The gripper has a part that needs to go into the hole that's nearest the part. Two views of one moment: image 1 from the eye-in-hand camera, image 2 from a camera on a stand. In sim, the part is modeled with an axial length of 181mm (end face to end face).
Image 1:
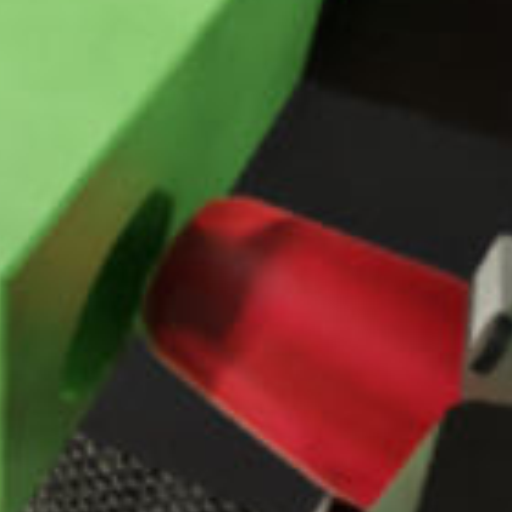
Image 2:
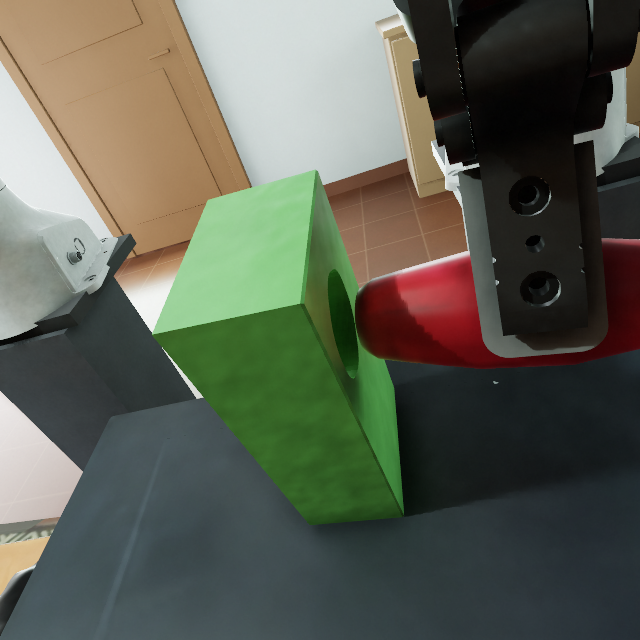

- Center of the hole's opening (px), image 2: [344, 323]
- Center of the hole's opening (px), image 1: [120, 292]
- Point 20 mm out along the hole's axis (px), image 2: [423, 307]
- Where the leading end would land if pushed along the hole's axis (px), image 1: [141, 244]
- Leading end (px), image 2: [359, 320]
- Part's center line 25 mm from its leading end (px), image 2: [456, 310]
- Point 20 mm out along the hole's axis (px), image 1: [279, 364]
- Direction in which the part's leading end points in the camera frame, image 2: [-0.92, 0.09, 0.37]
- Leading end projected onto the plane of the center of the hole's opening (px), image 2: [349, 322]
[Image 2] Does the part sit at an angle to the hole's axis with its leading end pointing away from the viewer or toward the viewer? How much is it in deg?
7 degrees away
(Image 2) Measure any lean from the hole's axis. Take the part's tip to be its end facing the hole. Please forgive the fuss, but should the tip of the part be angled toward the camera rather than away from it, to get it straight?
Yes
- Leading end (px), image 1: [164, 254]
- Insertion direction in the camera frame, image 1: [-0.91, -0.37, 0.21]
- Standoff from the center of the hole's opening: 2.9 mm
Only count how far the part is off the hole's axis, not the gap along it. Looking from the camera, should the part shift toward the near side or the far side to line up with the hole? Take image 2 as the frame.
Near side
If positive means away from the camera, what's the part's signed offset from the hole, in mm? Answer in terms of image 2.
+6.1 mm
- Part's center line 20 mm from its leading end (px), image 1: [315, 342]
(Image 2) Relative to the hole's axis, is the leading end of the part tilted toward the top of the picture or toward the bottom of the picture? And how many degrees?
5 degrees up
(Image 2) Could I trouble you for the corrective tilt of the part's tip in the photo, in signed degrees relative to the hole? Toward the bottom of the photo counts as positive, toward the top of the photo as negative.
+5°
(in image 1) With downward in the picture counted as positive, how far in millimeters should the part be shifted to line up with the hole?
+6.1 mm
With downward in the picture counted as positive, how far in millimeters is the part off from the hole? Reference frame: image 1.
-6.1 mm
